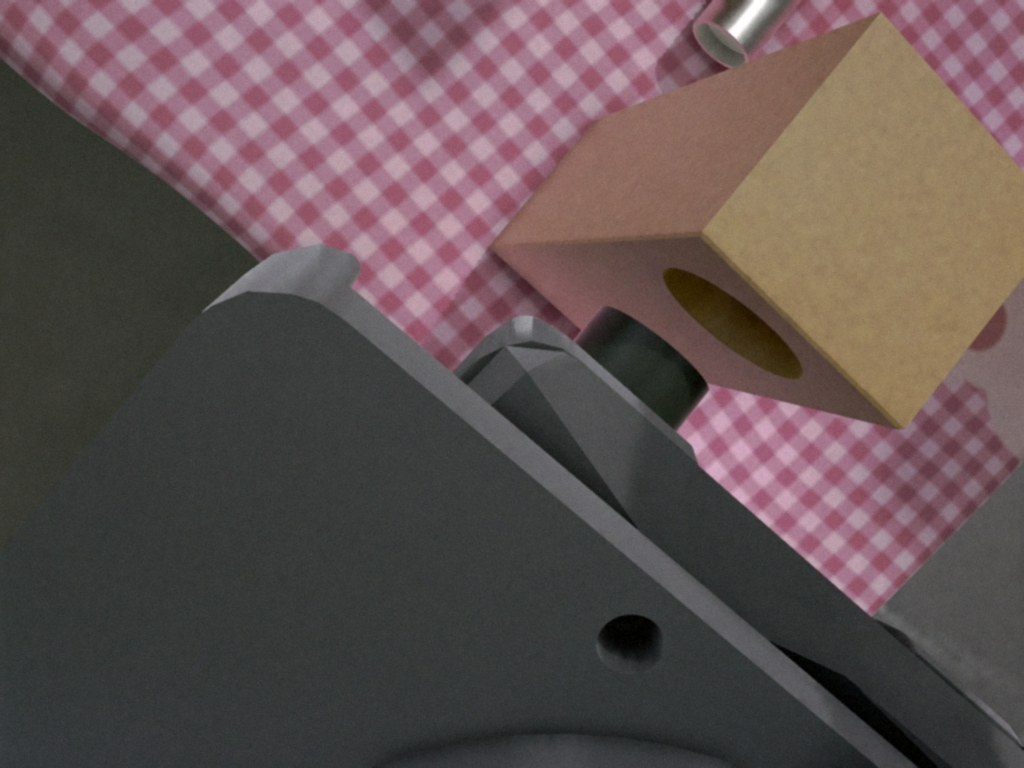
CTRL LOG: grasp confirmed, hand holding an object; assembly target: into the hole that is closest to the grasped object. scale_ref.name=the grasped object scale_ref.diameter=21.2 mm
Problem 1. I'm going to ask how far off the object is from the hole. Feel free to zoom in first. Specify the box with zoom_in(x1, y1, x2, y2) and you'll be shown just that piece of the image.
zoom_in(520, 110, 890, 480)
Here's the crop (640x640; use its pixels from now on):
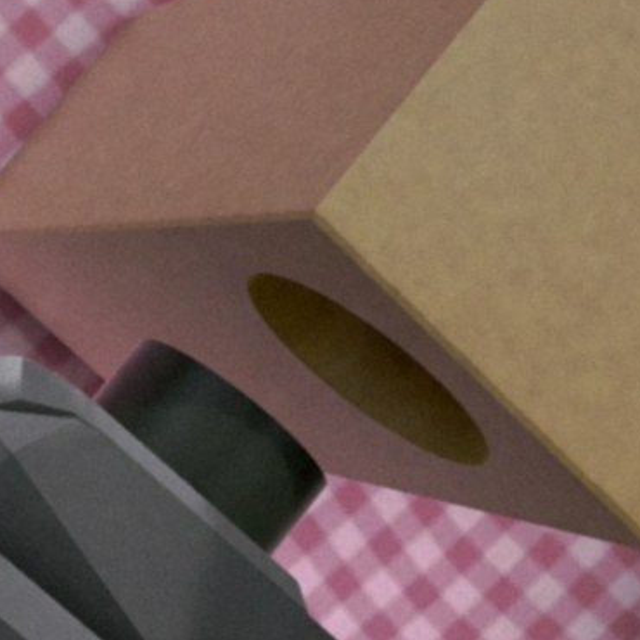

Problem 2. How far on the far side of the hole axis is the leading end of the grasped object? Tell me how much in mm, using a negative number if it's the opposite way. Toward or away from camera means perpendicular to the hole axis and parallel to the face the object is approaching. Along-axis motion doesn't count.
1.9

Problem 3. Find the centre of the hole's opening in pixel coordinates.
(365, 370)

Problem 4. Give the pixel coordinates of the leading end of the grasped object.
(231, 414)

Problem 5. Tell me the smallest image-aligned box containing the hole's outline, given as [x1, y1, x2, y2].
[247, 273, 488, 465]

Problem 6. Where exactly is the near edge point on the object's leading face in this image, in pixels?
(244, 393)

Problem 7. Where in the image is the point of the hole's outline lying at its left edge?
(247, 279)

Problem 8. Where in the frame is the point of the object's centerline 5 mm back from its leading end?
(196, 457)

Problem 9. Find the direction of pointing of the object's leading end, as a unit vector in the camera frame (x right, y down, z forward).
[0.63, -0.77, 0.09]

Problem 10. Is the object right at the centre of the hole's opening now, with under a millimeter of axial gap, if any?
no

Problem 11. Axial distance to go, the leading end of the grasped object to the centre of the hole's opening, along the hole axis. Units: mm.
10.2 mm

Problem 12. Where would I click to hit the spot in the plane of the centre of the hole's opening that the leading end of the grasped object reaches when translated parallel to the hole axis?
(301, 327)

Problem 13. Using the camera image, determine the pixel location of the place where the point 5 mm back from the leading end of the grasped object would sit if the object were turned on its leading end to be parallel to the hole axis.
(196, 457)

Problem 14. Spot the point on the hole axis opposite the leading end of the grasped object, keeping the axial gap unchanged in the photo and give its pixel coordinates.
(293, 459)
